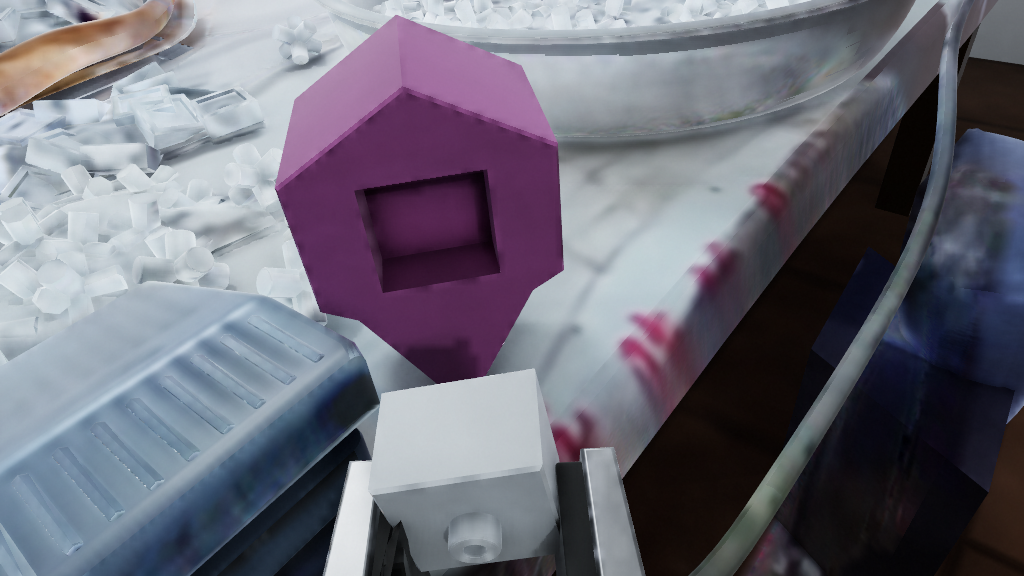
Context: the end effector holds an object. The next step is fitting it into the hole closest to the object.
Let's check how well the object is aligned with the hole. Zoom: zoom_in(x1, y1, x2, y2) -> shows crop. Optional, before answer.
zoom_in(180, 36, 720, 576)
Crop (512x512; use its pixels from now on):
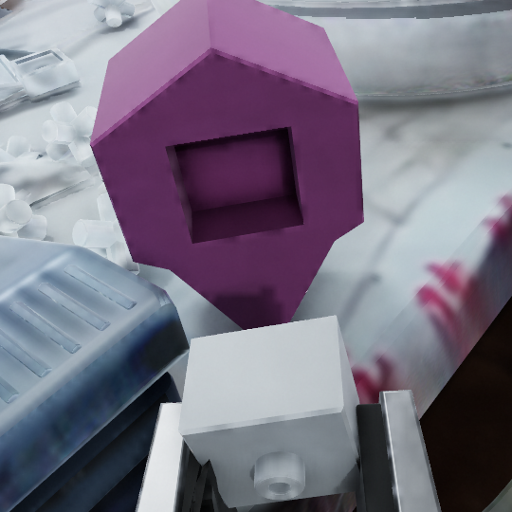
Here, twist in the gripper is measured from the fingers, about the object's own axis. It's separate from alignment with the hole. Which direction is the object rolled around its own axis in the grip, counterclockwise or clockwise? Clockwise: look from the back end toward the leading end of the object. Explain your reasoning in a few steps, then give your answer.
Across its leading end, its midline runs from x=213, y=379 to x=348, y=358
Square in the fingers, that would run from x=211, y=372 to x=349, y=365
So it's rolled about 10° counterclockwise
=> Counterclockwise
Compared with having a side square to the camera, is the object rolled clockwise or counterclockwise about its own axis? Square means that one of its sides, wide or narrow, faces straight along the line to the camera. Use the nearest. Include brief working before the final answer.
Across its leading end, its midline runs from x=213, y=379 to x=348, y=358
Square to the camera, that would run from x=210, y=369 to x=349, y=368
So it's rolled about 14° counterclockwise
=> Counterclockwise
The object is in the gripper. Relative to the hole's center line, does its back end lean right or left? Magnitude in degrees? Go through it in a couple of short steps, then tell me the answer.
Leading end at x=280, y=369
10 mm back along its center line: x=280, y=439
If it were straight, that would be at x=290, y=436
The difference has a component of 10.8 px left
At about 8.61 px/mm, that's 10.8 / 8.61 = 1.3 mm
Its back end leans asin(1.3 / 10) = 7° that way, so its leading end points right
=> Left, 7°
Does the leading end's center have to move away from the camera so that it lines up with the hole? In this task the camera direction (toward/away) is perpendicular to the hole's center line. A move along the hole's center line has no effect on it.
No
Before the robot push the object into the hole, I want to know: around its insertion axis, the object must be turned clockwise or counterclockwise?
Clockwise
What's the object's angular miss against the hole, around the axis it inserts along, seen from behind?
7 degrees counterclockwise
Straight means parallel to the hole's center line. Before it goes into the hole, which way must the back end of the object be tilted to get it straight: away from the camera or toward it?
The back end must be tilted 2° toward the camera.
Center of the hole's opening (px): x=239, y=188
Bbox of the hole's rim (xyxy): [165, 126, 303, 243]
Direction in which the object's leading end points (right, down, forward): [-0.04, -0.66, 0.75]
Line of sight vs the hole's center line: 34°
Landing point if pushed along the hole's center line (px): x=255, y=206
